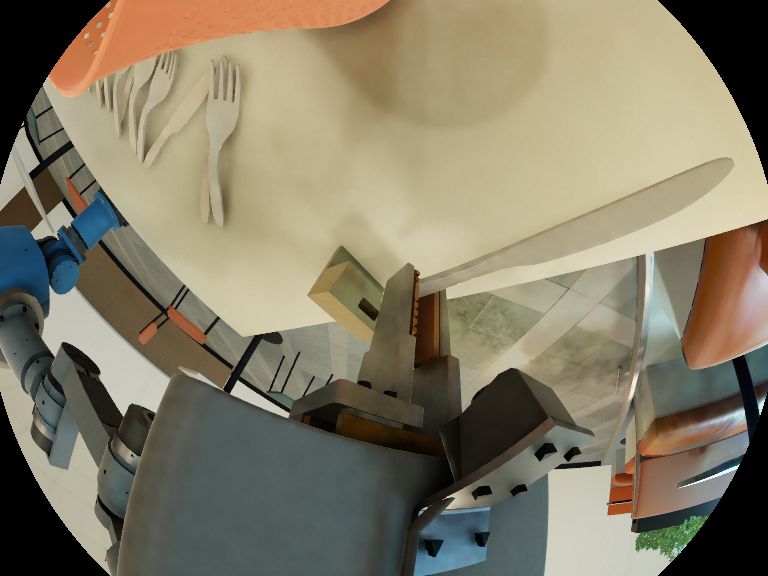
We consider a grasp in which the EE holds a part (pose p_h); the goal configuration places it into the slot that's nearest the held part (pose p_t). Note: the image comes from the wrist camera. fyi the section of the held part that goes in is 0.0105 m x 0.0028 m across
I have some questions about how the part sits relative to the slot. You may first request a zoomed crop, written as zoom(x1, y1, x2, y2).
zoom(340, 240, 440, 340)
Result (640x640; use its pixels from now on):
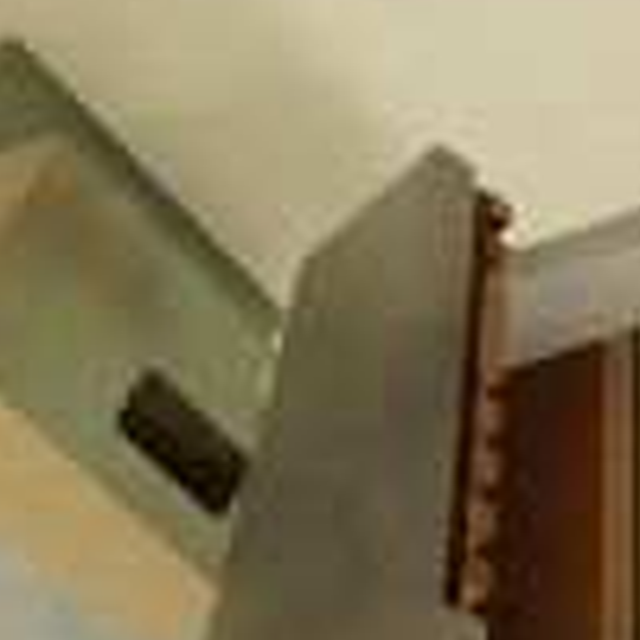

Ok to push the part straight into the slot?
Not yet. Tilt the part's rear end 7 degrees down in the image and 9 degrees farther from the camera, pivoting on its leading end. Turn it 18 degrees clockwise, as seen from its rear end. Move the part 3.7 mm down in the image and 3.7 mm closer to the camera. Then push it straight in.

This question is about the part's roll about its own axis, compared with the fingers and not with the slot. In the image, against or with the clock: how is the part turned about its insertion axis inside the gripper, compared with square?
against the clock

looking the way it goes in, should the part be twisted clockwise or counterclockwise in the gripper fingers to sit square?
clockwise
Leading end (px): (278, 395)
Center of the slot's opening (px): (185, 443)
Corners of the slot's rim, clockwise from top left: (149, 362), (255, 462), (220, 523), (110, 423)
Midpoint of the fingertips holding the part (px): (490, 284)
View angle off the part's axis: 31 degrees

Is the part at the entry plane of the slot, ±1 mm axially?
No
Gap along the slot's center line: 9.1 mm
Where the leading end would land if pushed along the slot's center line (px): (215, 400)
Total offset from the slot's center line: 5.2 mm
